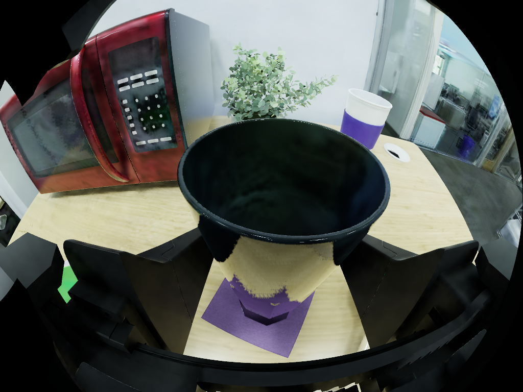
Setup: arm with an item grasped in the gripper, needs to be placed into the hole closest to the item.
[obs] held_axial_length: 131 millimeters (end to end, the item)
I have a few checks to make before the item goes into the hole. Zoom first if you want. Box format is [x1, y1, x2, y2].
[120, 120, 390, 390]
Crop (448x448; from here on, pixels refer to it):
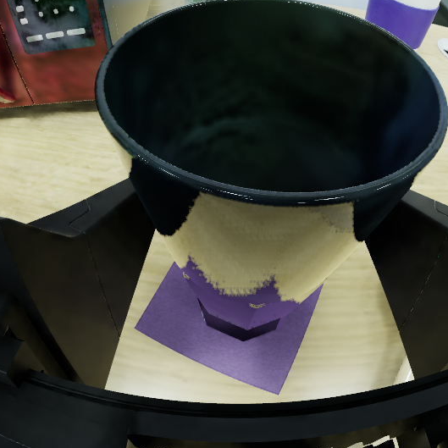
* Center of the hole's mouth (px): [244, 292]
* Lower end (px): [248, 282]
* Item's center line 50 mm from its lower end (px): [254, 238]
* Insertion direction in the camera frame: [-0.03, 0.67, 0.74]

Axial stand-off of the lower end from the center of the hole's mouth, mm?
Hard to tell when looking along the axis: about 19 to 40 mm. A look from the side would settle it.
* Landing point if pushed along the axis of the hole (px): [245, 292]
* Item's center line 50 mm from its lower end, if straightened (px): [256, 250]

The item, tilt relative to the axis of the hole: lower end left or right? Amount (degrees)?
Right, 1 degree

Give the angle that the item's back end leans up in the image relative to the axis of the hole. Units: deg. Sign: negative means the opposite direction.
6

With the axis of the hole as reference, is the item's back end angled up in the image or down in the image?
Up
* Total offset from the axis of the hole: 0.2 mm
